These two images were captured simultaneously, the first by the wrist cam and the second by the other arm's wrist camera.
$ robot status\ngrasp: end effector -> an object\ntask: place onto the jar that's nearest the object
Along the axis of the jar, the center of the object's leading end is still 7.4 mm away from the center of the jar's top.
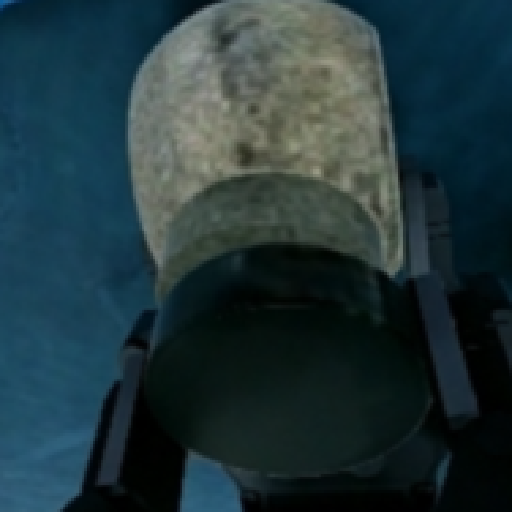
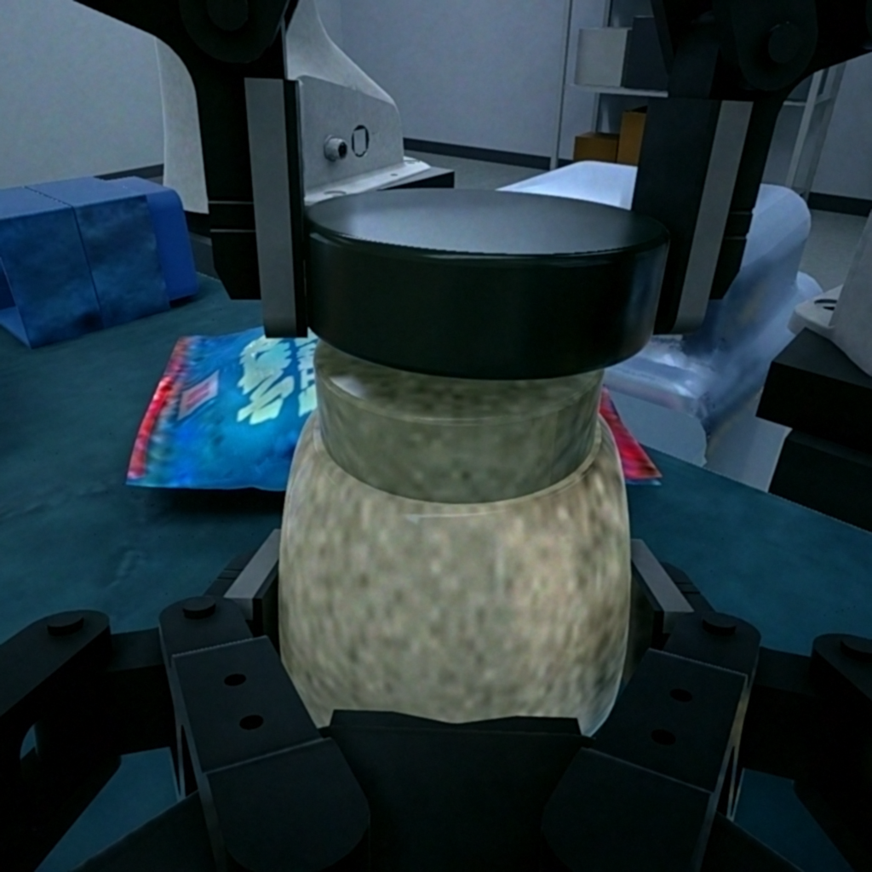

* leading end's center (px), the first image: (285, 340)
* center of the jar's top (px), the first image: (269, 307)
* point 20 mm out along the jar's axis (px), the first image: (267, 379)
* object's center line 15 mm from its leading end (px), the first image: (285, 393)
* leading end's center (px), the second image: (476, 316)
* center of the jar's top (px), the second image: (458, 345)
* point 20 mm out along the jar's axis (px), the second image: (460, 240)
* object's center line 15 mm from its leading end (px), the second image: (481, 230)
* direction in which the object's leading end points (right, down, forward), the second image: [-0.04, 0.89, 0.46]
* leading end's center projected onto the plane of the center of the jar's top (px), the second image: (474, 354)
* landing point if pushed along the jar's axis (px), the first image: (285, 316)

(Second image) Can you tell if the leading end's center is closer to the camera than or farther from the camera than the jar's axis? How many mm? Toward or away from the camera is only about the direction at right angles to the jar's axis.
closer, 4 mm

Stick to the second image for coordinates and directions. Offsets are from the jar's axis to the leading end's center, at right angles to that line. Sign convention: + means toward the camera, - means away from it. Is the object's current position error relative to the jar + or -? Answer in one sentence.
The error is +.

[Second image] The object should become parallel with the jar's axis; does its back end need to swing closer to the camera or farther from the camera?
closer

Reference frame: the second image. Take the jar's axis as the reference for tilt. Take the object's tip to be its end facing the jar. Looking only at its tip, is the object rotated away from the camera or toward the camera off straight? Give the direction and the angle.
Toward the camera, 5°

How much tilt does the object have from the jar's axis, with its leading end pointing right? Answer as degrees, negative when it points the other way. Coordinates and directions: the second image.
-2

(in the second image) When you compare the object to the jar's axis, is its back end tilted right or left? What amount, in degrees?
right, 2°
